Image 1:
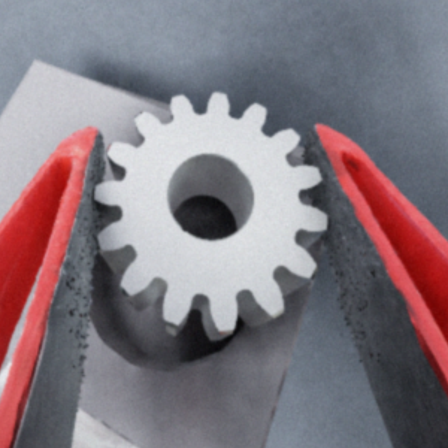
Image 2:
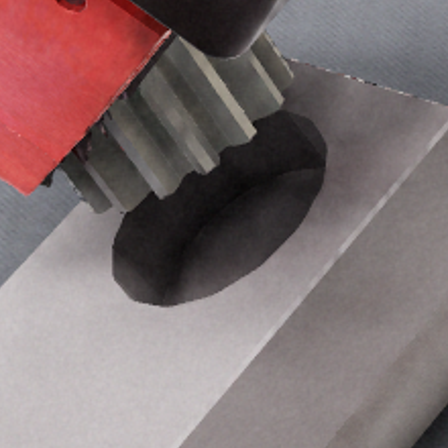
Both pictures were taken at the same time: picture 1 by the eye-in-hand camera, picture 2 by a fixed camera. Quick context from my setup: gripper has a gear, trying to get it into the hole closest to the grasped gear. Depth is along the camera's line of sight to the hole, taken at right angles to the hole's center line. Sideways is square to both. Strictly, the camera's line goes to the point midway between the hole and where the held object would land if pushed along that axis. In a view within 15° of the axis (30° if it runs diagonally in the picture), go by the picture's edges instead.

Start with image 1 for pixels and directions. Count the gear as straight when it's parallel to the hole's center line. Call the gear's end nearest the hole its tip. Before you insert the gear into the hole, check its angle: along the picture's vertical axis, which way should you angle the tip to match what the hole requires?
Up
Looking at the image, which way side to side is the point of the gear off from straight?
Left
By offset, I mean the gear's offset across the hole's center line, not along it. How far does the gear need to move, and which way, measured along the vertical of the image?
6.0 mm toward the bottom
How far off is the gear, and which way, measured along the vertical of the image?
6.0 mm toward the top
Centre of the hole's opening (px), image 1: (166, 260)
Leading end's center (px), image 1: (203, 229)
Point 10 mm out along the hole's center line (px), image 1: (156, 258)
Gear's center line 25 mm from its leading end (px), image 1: (210, 196)
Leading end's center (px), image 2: (189, 136)
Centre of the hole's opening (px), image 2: (217, 204)
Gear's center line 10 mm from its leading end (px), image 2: (156, 90)
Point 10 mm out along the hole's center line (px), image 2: (183, 166)
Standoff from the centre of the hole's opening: 7.1 mm
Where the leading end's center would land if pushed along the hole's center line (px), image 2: (212, 163)
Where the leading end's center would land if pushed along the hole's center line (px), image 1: (208, 232)
